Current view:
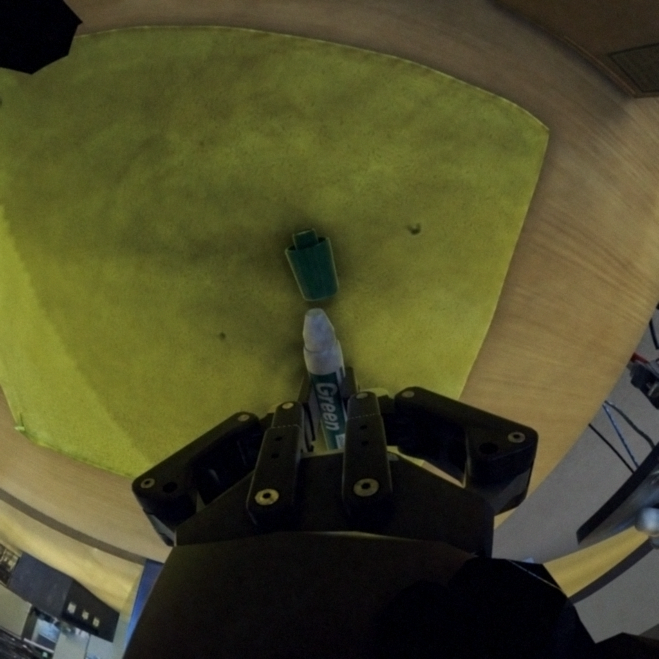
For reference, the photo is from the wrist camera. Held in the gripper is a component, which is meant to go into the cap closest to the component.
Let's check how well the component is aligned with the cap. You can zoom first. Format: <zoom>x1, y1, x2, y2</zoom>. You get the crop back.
<zoom>230, 270, 390, 430</zoom>
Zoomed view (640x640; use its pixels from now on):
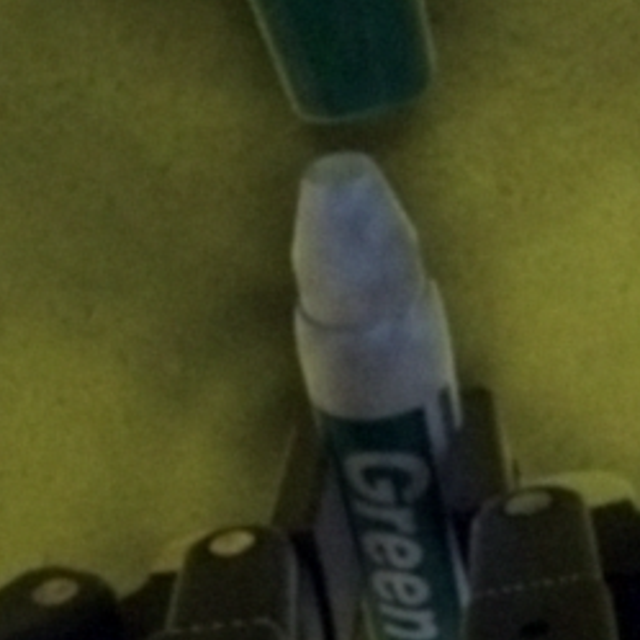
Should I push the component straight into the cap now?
No. Swing the component's tail end 5 degrees to the right, pivoting on its leading end. Shift the component 5 mm to the right and 2 mm further from the camera. Then slide it straight in.
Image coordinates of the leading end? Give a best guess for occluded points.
(338, 168)
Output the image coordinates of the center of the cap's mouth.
(365, 90)
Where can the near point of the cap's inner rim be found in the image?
(373, 113)
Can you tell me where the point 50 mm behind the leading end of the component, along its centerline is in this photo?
(408, 511)
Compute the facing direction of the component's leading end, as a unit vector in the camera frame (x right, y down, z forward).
[-0.16, -0.86, -0.48]
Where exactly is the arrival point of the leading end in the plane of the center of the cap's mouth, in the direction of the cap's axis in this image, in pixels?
(320, 109)
